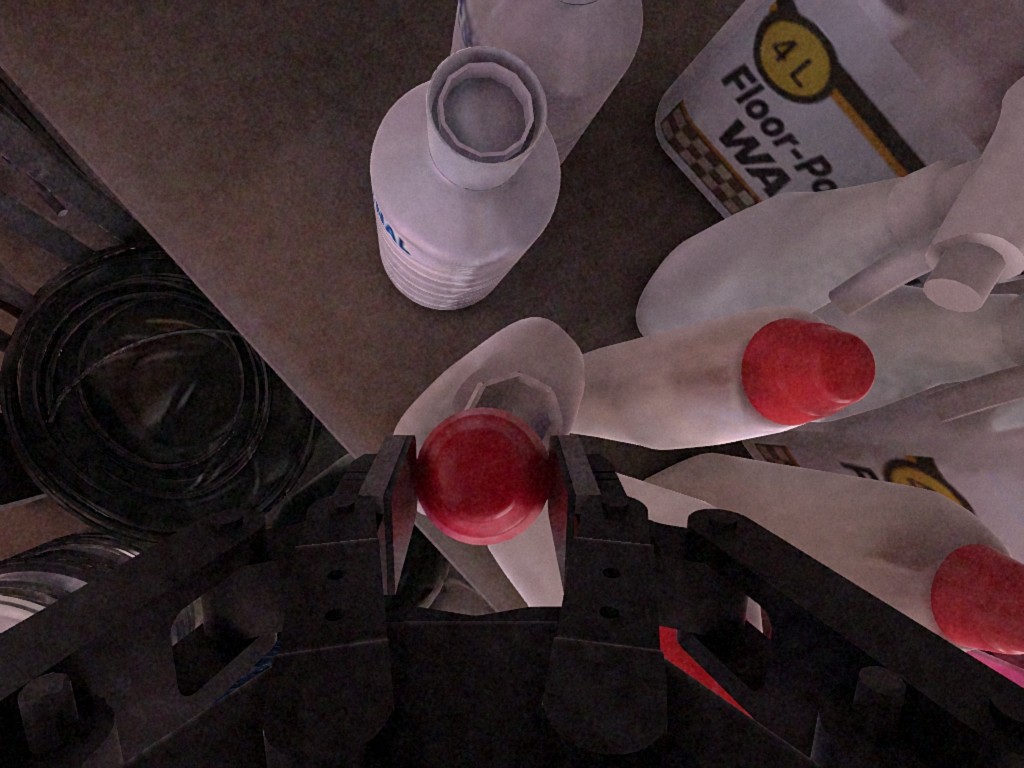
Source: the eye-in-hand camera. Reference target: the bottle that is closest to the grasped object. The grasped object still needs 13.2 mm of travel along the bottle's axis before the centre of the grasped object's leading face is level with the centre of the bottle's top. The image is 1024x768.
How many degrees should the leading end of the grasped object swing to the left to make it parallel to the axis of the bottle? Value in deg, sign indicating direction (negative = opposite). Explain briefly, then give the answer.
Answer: Leading end at [483, 475]
20 mm back along its center line: [480, 475]
If it were straight, that would be at [494, 485]
The difference has a component of 14.0 px to the left
At about 4.36 px/mm, that's 14.0 / 4.36 = 3.2 mm
Its rear end leans asin(3.2 / 20) = 9° that way, so its leading end points to the right
So: 9
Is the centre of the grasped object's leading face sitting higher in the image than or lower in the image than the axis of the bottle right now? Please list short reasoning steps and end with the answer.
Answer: Leading end at [483, 475], bottle at [515, 421]
Gap along the axis ≈ 13.2 mm
Pushed straight on, it lands at [477, 469]
Its miss has a component of 48.2 px toward the bottom of the picture
Scale that way ≈ 3.58 px/mm
Offset = 48.2 / 3.58 = 13.5 mm
So: lower
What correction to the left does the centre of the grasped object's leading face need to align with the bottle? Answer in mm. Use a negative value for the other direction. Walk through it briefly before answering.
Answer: Leading end at [483, 475], bottle at [515, 421]
Gap along the axis ≈ 13.2 mm
Pushed straight on, it lands at [477, 469]
Its miss has a component of 38.0 px to the left
Scale that way ≈ 3.53 px/mm
Offset = 38.0 / 3.53 = 10.8 mm
So: -10.8
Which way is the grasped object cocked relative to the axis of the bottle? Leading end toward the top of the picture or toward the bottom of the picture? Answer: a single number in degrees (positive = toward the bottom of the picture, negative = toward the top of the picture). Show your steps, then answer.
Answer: Leading end at [483, 475]
20 mm back along its center line: [480, 475]
If it were straight, that would be at [494, 485]
The difference has a component of 10.5 px toward the top of the picture
At about 4.42 px/mm, that's 10.5 / 4.42 = 2.4 mm
Its rear end leans asin(2.4 / 20) = 7° that way, so its leading end points toward the bottom of the picture
So: 7
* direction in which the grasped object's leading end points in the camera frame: [-0.01, 0.14, 0.99]
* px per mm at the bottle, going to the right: 3.5
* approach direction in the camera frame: [-0.17, 0.02, 0.98]
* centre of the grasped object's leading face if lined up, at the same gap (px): [524, 422]
